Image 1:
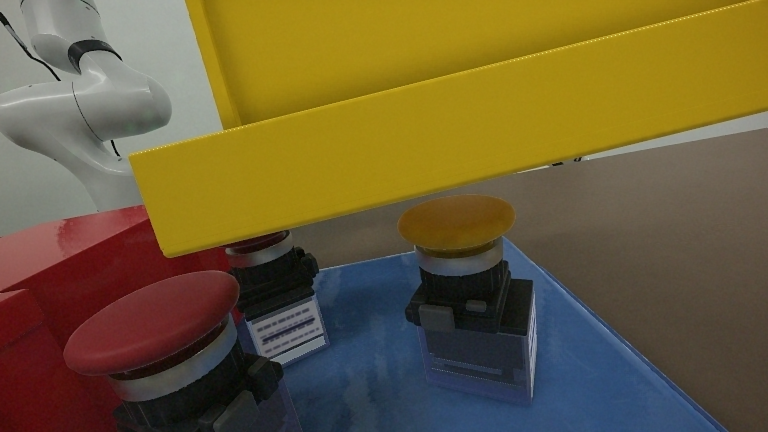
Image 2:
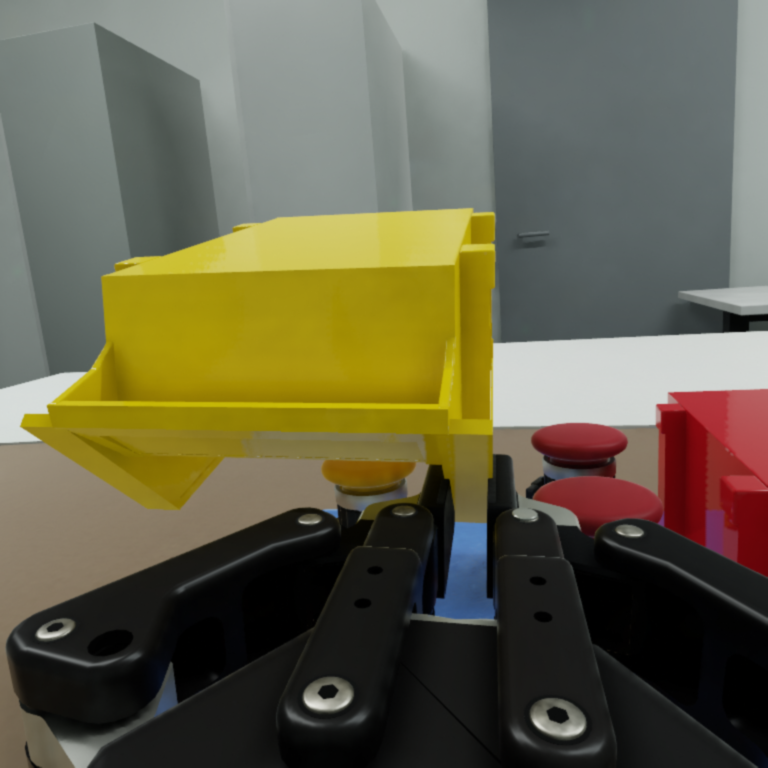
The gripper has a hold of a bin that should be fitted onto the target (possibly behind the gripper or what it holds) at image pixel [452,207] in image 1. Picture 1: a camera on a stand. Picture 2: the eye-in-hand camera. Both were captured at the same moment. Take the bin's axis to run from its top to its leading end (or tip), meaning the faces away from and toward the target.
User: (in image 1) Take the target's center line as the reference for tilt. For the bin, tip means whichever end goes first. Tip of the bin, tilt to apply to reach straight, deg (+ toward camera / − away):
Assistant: -8.5°
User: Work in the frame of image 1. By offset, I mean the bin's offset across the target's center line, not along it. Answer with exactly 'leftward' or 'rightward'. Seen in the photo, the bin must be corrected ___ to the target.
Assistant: leftward
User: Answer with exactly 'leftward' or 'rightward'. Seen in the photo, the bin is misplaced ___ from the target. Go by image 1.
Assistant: rightward
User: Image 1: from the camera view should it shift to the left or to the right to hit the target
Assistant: to the left
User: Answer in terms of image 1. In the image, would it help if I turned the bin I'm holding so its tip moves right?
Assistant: No
